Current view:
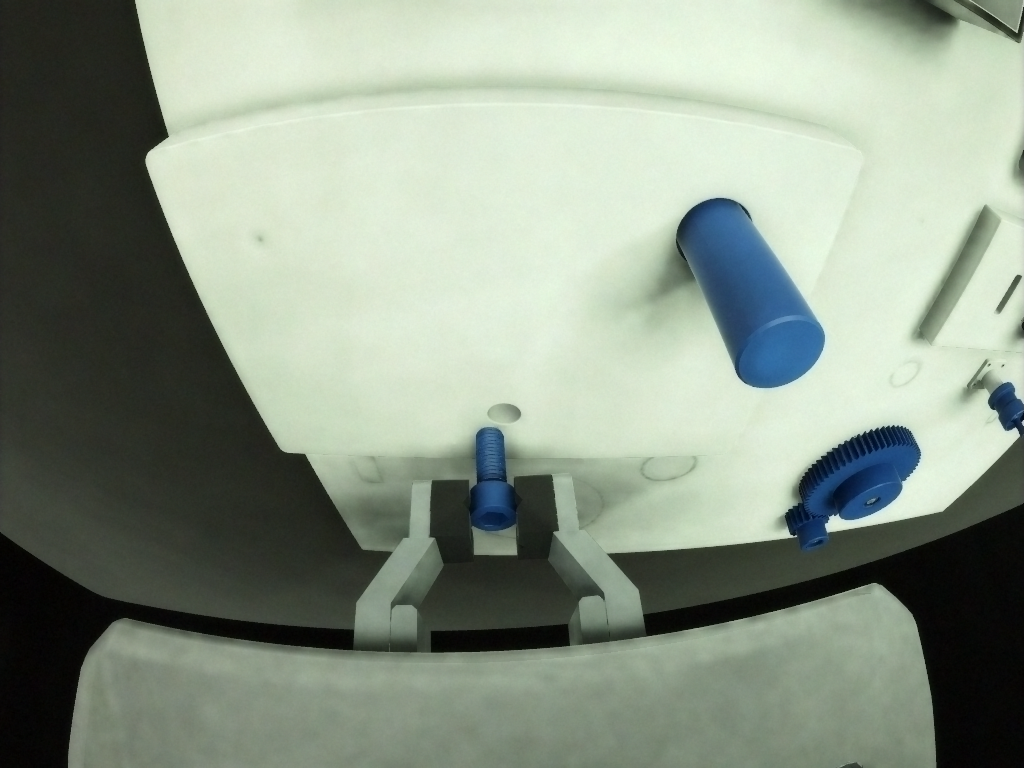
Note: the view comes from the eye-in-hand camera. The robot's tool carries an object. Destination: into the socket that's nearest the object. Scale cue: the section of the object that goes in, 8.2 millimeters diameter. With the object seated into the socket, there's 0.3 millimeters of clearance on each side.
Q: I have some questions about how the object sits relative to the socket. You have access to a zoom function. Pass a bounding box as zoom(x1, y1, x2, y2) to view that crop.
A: zoom(370, 370, 550, 550)
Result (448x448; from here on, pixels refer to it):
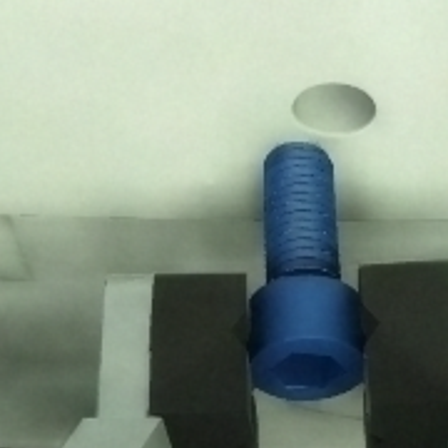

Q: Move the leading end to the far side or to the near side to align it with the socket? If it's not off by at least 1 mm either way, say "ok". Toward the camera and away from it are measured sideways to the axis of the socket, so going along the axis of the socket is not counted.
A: Near side

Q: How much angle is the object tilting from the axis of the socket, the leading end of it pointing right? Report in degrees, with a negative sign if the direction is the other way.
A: -4

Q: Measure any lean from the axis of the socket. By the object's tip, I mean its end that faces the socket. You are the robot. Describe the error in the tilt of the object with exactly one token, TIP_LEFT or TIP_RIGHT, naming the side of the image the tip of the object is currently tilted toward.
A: TIP_LEFT

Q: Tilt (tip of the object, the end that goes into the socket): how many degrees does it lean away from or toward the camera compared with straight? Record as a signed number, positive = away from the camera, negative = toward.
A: 5°

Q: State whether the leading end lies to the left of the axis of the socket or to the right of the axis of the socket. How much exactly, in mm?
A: 3.9 mm left

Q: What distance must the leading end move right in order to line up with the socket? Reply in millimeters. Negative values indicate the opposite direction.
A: 3.9
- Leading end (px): (298, 164)
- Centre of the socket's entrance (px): (333, 111)
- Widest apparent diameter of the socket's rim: 81 px
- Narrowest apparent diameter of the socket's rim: 51 px
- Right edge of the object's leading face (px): (333, 163)
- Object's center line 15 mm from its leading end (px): (304, 268)
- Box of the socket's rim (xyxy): [293, 85, 374, 136]
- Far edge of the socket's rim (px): (332, 136)
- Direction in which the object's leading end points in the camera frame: [-0.07, -0.68, 0.73]
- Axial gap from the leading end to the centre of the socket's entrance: 1.1 mm
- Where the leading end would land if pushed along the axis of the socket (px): (298, 157)
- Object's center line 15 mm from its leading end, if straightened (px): (294, 275)
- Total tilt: 6°
